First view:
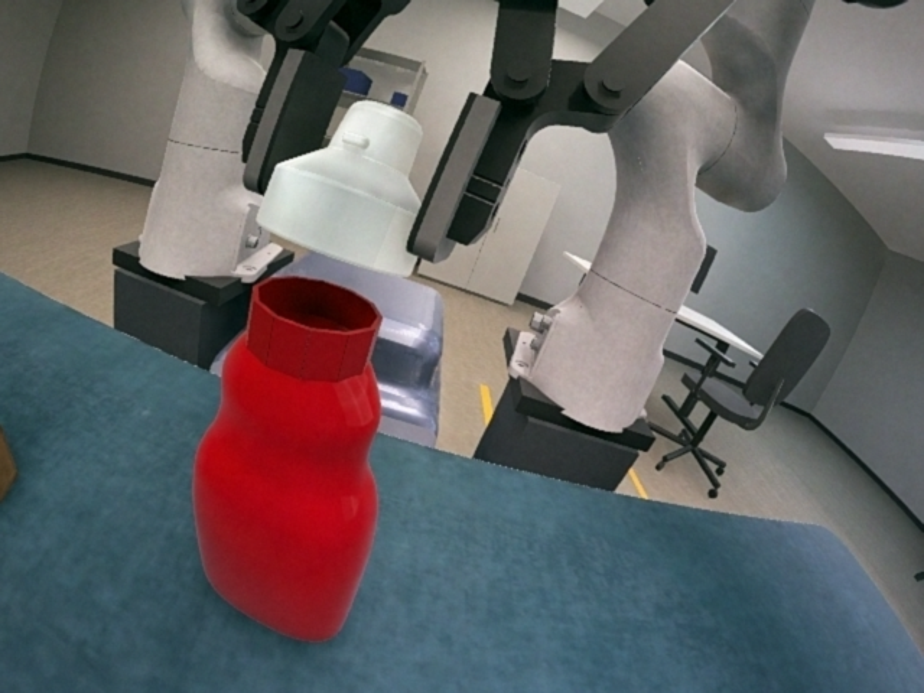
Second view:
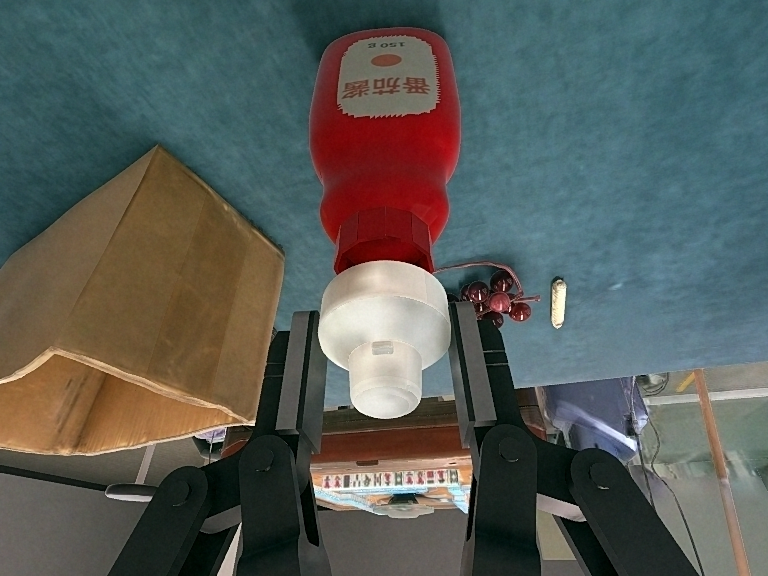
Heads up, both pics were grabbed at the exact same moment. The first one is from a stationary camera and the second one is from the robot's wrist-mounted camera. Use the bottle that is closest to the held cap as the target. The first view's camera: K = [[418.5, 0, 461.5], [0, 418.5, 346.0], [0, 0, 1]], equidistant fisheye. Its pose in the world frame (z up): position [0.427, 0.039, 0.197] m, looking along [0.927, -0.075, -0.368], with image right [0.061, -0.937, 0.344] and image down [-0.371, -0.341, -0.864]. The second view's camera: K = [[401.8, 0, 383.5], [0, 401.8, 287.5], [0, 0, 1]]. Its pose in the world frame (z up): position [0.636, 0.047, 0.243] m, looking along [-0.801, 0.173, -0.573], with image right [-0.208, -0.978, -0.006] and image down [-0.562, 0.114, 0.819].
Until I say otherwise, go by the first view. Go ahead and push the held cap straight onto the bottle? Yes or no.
No. Swing the held cap's back end 5° to the left and 8° toward the viewer, pivoting on its leading end. Then slide it straight on.
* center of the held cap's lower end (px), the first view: (333, 246)
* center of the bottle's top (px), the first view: (317, 301)
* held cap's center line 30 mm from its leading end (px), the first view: (379, 135)
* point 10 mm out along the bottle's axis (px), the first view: (326, 265)
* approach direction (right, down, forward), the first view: [-0.34, 0.86, 0.37]
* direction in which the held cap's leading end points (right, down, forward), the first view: [-0.39, 0.89, 0.21]
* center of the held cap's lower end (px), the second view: (384, 305)
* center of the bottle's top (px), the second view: (383, 269)
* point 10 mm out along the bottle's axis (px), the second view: (383, 292)
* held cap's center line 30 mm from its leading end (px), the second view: (385, 385)
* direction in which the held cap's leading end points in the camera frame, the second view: [-0.01, -0.71, 0.70]
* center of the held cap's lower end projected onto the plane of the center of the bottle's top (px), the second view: (384, 269)
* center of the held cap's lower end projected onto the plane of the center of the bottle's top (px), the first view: (319, 302)

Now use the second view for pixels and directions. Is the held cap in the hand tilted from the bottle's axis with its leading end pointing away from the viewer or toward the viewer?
away

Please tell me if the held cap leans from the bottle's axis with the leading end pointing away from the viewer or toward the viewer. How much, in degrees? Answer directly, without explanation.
away, 9°
